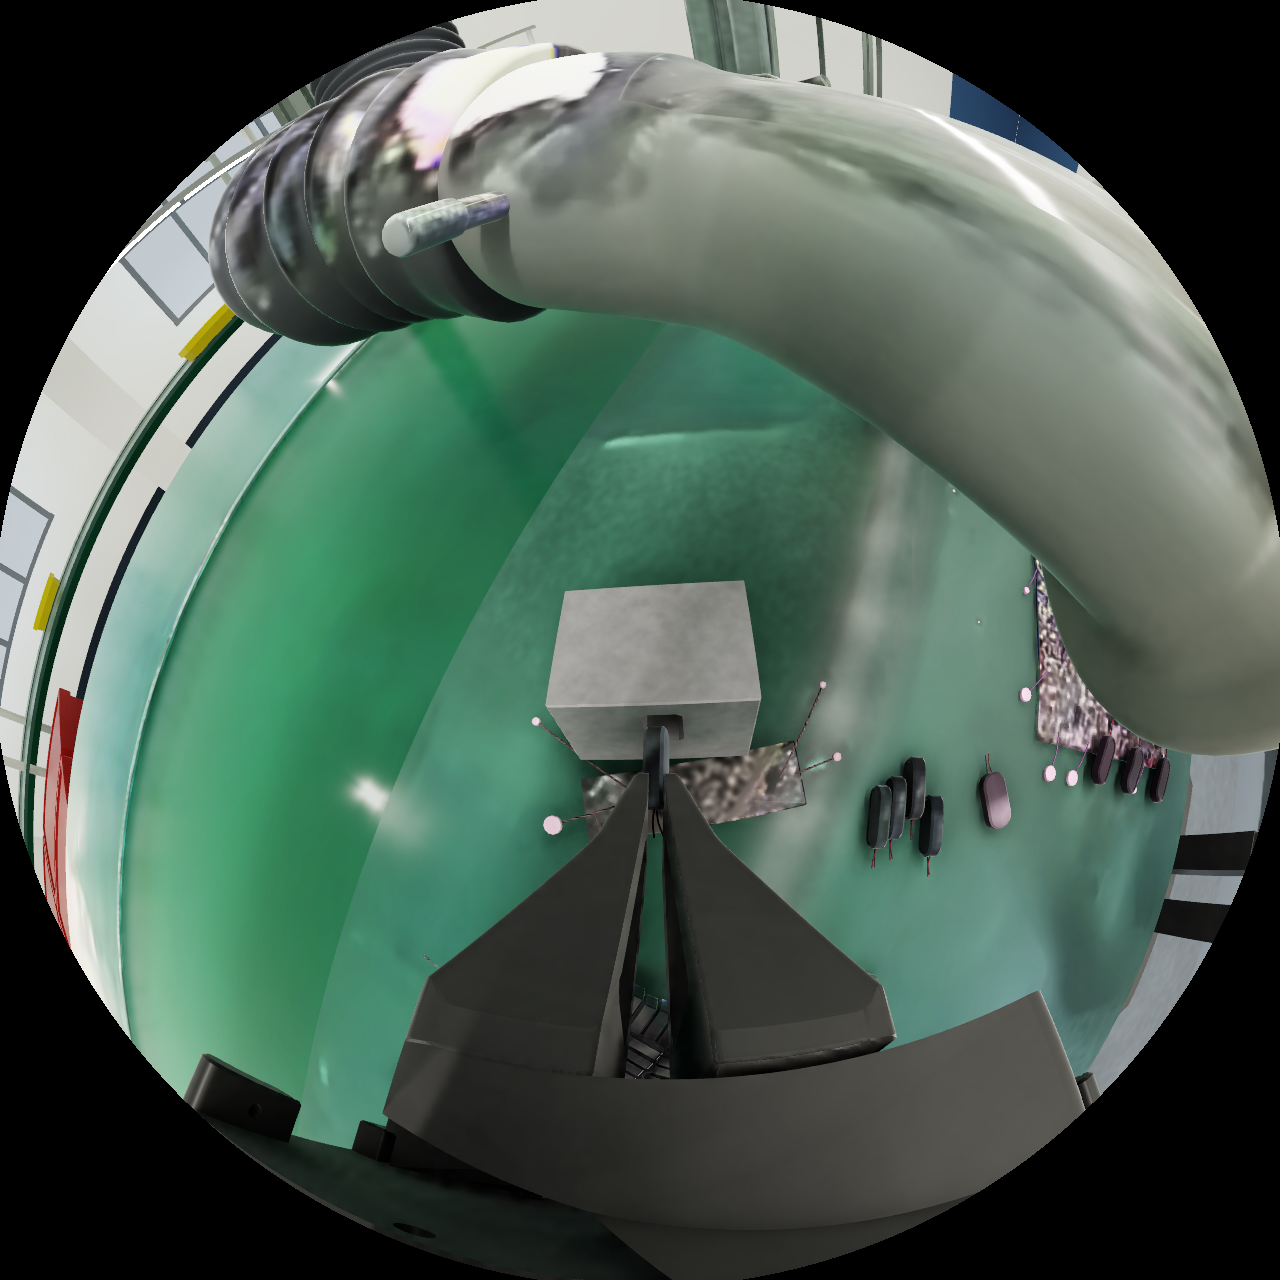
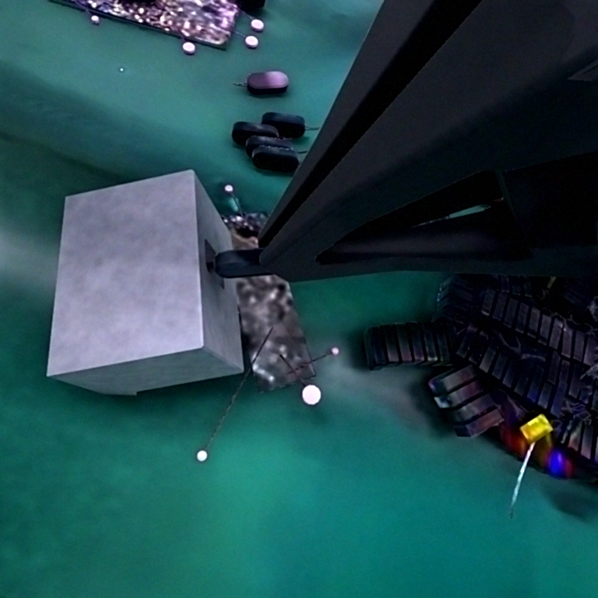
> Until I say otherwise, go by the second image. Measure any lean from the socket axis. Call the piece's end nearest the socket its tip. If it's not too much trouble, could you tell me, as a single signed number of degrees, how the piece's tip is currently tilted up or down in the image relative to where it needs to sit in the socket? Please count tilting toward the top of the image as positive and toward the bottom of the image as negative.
+7°
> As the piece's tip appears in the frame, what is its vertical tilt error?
Tip tilted up
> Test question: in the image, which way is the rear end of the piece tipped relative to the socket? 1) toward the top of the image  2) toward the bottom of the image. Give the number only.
2
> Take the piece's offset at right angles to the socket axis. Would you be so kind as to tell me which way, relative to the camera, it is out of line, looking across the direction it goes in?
Toward the camera
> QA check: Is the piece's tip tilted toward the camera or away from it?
The tip is tilted 9° toward the camera.
